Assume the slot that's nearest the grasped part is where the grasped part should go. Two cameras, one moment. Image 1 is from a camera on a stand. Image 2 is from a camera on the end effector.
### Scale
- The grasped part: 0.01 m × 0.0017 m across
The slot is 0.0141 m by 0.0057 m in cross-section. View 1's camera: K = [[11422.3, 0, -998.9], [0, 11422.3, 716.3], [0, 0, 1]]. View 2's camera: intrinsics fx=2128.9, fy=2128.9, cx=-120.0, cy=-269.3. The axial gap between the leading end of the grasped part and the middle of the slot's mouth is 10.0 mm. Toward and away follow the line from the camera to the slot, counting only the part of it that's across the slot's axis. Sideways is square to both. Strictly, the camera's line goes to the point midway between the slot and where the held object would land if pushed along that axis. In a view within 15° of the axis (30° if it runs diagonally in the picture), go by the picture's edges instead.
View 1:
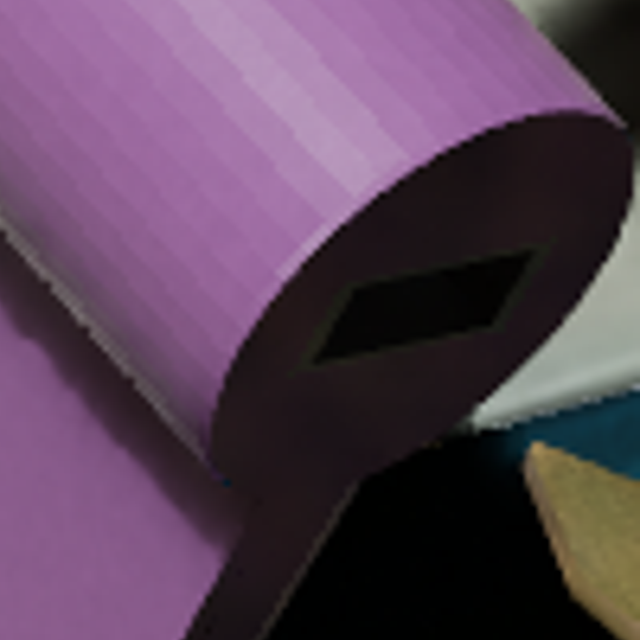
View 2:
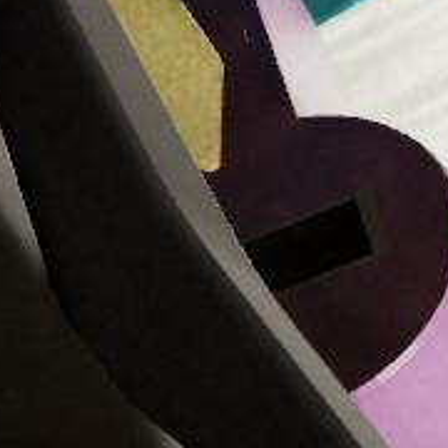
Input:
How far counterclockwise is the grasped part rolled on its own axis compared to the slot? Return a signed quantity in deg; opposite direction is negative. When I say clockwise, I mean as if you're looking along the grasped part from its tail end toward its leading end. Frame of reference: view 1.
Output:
10.8
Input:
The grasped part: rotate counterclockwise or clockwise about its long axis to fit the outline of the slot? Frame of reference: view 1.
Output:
clockwise
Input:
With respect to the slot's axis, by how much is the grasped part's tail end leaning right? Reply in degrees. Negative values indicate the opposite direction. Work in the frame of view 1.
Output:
6.3
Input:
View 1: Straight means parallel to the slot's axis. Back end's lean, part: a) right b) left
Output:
a
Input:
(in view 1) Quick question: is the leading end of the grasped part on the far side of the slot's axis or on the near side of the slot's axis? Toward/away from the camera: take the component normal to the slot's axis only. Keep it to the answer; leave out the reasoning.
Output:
far side
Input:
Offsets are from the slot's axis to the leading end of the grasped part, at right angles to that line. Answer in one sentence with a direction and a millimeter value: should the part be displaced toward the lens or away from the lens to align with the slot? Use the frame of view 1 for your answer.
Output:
It should be displaced 1.8 mm toward the lens.
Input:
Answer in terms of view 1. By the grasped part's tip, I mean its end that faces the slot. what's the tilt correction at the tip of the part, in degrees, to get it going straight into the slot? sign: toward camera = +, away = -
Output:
+3.5°
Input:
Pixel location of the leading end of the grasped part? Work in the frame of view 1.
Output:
x=531, y=456
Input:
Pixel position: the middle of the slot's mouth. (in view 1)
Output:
x=424, y=306
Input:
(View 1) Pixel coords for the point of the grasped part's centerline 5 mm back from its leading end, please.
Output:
x=593, y=511
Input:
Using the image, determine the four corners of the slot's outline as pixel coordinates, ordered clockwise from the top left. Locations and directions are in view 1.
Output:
x=356, y=287, x=536, y=249, x=491, y=326, x=311, y=364
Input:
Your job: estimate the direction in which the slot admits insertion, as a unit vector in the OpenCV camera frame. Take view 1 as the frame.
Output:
[-0.54, -0.69, 0.48]
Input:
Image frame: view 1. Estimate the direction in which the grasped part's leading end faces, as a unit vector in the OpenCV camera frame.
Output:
[-0.59, -0.59, 0.54]
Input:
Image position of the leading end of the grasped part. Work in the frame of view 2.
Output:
x=210, y=161
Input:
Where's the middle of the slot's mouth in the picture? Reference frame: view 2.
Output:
x=278, y=260
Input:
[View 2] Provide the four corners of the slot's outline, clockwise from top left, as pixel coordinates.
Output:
x=187, y=267, x=355, y=198, x=373, y=253, x=200, y=323
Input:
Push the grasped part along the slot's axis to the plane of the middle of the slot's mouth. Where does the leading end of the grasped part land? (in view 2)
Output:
x=264, y=245
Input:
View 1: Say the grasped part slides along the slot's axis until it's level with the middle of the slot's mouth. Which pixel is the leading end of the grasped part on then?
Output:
x=419, y=330
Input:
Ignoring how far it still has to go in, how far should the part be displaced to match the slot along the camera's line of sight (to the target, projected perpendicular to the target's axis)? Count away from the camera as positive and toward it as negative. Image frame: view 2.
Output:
-2.1 mm
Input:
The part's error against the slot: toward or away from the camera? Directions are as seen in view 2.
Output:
Away
